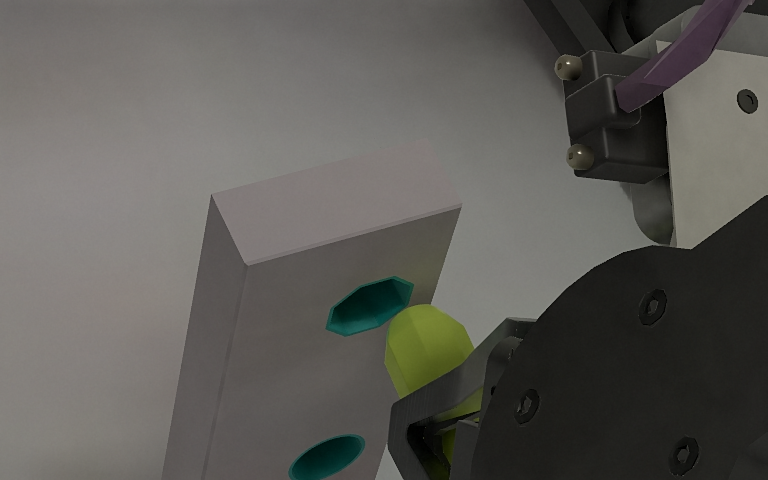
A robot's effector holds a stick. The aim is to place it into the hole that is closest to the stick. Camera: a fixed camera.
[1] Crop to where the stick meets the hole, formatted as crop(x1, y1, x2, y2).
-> crop(280, 120, 580, 420)
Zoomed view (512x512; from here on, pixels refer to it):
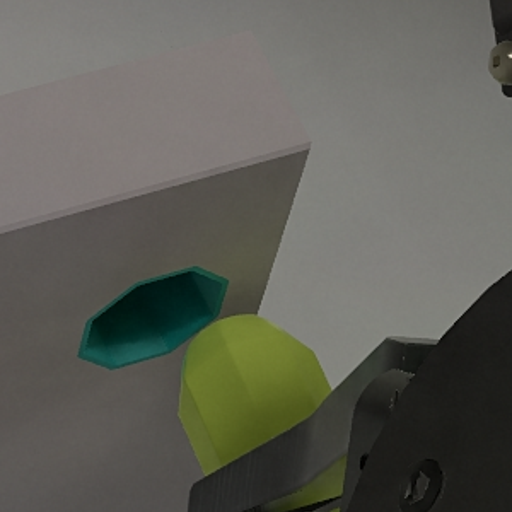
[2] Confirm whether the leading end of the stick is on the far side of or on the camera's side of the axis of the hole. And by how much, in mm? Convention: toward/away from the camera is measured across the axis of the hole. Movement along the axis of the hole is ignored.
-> far side, 7.9 mm
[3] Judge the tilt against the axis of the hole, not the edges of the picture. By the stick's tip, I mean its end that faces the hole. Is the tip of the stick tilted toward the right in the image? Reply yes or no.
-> yes
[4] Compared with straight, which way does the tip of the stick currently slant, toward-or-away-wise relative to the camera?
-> Away from the camera
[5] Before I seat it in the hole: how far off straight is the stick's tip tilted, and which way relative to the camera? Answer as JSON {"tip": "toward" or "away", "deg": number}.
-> {"tip": "away", "deg": 11}
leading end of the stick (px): (229, 346)
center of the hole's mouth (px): (153, 318)
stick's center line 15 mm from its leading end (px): (266, 428)
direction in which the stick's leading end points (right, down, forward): [-0.32, -0.70, 0.64]
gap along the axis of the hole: 4.9 mm
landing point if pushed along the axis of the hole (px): (214, 317)
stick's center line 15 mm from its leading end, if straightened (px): (275, 435)
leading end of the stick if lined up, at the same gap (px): (168, 347)
